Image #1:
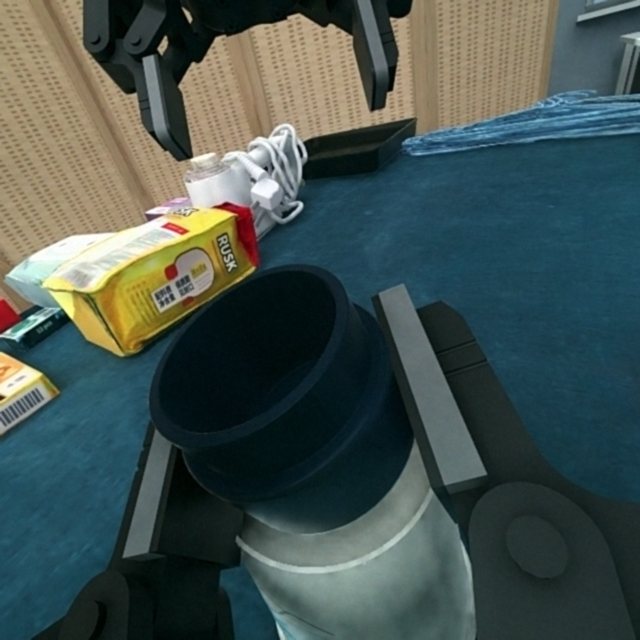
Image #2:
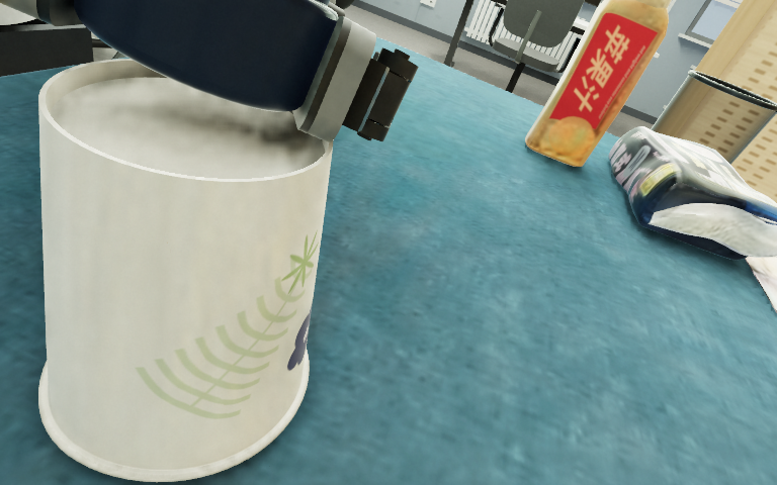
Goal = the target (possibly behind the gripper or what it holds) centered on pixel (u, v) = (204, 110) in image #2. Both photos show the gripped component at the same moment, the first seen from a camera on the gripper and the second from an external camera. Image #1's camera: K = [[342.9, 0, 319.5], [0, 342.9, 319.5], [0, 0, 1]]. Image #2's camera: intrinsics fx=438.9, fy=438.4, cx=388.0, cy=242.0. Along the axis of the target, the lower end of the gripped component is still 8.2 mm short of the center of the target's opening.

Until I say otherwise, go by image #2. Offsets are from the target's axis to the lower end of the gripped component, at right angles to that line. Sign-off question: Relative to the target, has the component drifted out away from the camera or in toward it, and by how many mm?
Out away from the camera, 2.8 mm
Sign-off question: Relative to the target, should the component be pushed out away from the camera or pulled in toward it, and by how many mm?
In toward the camera, 2.8 mm
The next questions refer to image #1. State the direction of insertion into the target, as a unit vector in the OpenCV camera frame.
[0.22, 0.80, 0.56]
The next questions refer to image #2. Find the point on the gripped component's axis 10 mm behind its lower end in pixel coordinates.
(216, 13)
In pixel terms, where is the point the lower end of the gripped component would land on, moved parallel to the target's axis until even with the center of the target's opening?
(198, 103)
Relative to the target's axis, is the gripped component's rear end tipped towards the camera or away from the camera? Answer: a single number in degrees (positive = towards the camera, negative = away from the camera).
-6
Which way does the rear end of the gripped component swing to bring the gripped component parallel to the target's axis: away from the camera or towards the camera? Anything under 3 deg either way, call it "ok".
Towards
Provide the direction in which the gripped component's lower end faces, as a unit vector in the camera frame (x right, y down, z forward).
[-0.46, 0.80, 0.38]
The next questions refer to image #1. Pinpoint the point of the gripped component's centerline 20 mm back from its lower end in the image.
(276, 375)
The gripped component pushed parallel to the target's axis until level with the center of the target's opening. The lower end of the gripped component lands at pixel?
(329, 449)
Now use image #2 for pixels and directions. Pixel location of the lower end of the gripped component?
(200, 64)
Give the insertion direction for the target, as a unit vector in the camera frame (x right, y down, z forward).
[-0.29, 0.77, 0.56]
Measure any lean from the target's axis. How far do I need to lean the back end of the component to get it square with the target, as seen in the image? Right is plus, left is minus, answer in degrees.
-13°
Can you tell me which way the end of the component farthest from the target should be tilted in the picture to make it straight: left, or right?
Left
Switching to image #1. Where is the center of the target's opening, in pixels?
(322, 440)
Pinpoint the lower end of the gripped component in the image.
(321, 427)
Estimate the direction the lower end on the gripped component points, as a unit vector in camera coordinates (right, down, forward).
[0.41, 0.66, 0.63]
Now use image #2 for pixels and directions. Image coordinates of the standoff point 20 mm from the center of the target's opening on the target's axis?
(211, 4)
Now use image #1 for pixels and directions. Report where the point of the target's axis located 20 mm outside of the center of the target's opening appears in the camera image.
(301, 382)
